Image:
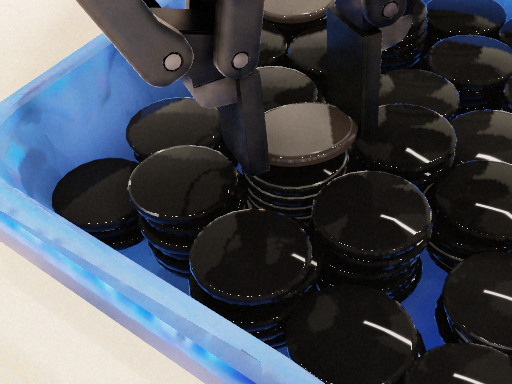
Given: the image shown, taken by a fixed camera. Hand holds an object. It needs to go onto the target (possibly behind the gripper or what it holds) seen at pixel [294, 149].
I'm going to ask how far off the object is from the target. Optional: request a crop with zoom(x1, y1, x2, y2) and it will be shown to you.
zoom(180, 50, 380, 250)
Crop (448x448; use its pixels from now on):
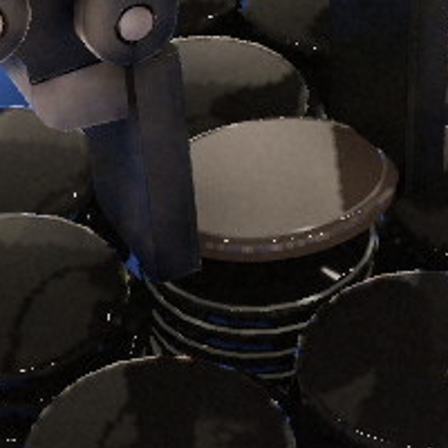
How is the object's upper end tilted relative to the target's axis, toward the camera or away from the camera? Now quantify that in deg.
Away, 9.0°
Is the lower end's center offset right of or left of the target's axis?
Right
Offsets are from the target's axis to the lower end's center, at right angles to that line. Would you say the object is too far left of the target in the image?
No
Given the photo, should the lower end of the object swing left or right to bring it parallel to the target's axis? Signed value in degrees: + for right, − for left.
-4.2
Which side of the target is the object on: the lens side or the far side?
the lens side
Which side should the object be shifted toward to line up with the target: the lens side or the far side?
the far side
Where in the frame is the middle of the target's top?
(256, 223)
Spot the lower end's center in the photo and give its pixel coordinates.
(270, 193)
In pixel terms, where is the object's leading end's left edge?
(145, 207)
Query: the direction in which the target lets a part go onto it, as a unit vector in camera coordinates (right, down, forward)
[0.07, 0.72, 0.69]
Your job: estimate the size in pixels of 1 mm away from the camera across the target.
4.3
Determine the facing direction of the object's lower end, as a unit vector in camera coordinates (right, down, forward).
[0.14, 0.82, 0.56]
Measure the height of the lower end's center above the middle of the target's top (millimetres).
10 mm
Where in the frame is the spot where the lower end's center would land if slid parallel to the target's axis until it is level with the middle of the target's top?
(271, 244)
